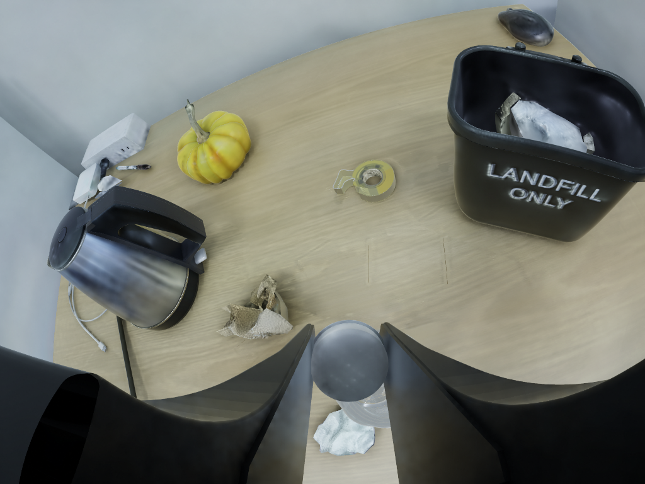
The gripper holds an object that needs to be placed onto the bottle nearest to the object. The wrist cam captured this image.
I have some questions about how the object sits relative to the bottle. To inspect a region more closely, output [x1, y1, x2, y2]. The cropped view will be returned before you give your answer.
[270, 300, 430, 460]
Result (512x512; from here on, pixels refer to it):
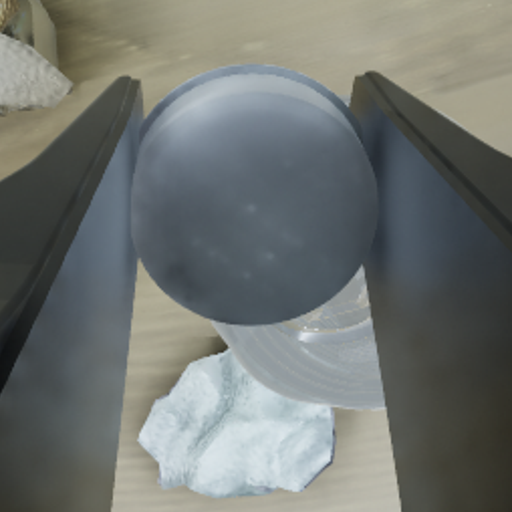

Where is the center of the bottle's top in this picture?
x=319, y=251

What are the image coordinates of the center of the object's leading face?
x=249, y=184

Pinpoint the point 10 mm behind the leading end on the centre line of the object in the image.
x=253, y=209

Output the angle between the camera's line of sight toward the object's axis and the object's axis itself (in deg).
16.2°

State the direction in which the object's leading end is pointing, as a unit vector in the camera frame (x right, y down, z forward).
[0.03, 0.07, 1.00]

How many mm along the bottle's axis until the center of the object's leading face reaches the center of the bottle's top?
Unclear when looking along the axis: roughly 28 to 45 mm. A side view would settle it.

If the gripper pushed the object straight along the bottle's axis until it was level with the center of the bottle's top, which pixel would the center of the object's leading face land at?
x=307, y=201

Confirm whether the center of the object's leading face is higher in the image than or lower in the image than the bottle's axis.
Higher

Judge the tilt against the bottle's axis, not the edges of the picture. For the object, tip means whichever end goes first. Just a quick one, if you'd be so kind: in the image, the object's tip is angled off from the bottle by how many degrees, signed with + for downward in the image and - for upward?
-20.5°

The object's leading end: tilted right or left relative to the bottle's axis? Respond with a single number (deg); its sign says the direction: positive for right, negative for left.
-14.1
